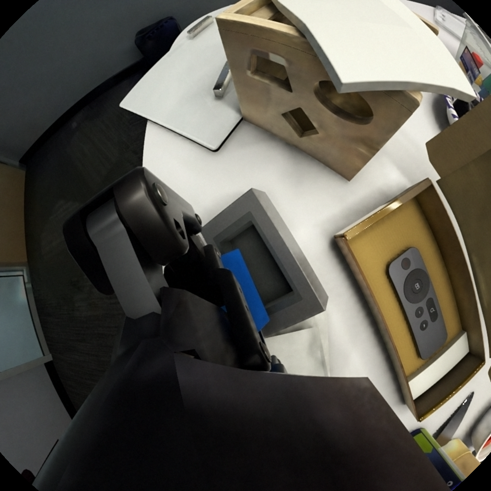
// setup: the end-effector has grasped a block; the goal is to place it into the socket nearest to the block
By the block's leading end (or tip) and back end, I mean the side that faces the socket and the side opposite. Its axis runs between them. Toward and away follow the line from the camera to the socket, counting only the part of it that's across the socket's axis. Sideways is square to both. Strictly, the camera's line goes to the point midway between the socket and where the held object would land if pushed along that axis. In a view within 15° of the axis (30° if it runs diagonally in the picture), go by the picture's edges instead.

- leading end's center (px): (240, 289)
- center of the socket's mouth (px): (255, 267)
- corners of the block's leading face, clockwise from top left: (212, 259), (239, 247), (270, 320), (242, 324)
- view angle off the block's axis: 42°
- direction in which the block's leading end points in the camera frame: [0.53, -0.23, 0.81]
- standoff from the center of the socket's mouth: 4.9 mm
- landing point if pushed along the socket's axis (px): (243, 287)
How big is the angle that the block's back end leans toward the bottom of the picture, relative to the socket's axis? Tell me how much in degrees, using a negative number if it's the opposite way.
2
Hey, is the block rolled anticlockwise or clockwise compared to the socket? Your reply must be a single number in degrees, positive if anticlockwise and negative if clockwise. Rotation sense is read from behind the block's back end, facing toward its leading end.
-10
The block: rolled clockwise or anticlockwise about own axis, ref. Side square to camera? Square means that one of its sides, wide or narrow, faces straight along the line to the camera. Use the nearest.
clockwise
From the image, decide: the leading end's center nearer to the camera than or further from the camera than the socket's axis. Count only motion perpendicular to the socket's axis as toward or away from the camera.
further
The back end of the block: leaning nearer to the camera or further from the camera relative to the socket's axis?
further
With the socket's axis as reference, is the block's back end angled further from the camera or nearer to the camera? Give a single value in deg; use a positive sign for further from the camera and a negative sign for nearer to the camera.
11
